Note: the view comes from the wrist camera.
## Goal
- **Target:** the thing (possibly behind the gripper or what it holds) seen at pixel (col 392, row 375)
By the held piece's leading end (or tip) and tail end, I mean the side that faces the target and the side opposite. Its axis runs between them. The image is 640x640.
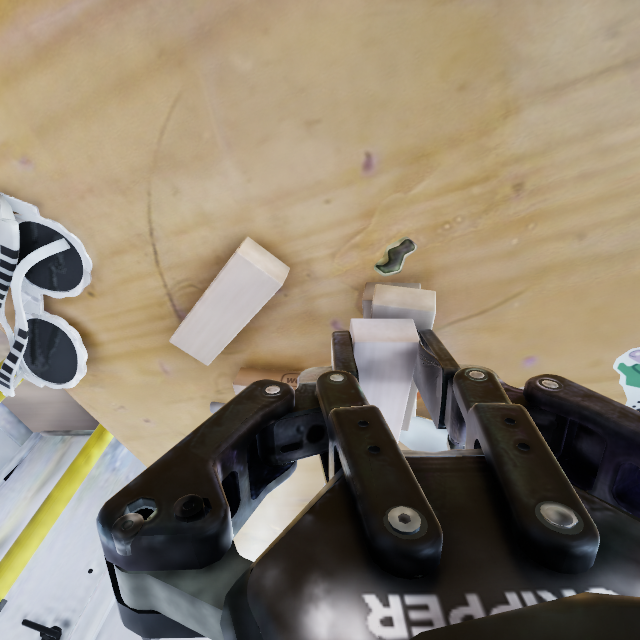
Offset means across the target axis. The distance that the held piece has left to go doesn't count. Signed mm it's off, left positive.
8.2 mm

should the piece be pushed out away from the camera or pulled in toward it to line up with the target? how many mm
pulled in toward the camera, 3.6 mm

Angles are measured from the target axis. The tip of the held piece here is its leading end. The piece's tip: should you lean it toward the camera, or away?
toward

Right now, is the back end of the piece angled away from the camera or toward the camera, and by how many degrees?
Toward the camera, 2 degrees

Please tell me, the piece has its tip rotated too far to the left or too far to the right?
Too far to the left.

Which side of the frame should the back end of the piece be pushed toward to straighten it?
Left
